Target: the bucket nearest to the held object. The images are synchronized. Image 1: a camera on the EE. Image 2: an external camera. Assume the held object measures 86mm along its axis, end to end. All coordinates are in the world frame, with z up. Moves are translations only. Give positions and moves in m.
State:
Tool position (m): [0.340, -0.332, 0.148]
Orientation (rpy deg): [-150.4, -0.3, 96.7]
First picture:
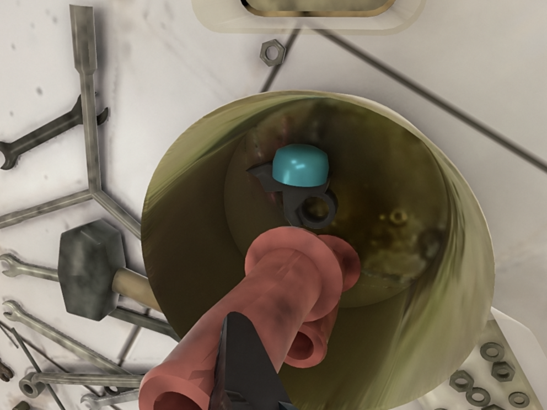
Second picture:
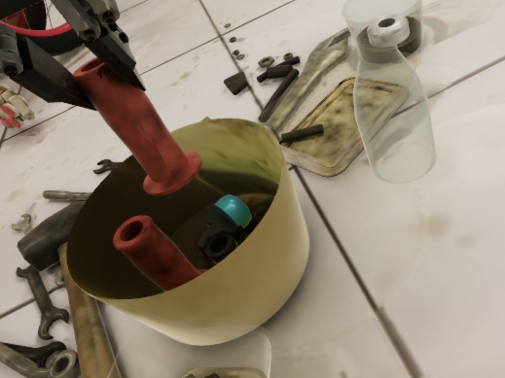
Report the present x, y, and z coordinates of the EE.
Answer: [0.340, -0.332, 0.148]
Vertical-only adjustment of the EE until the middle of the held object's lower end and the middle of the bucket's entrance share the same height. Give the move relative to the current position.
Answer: [0.000, 0.000, -0.014]
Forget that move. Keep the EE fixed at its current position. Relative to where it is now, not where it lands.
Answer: [0.000, 0.000, 0.000]
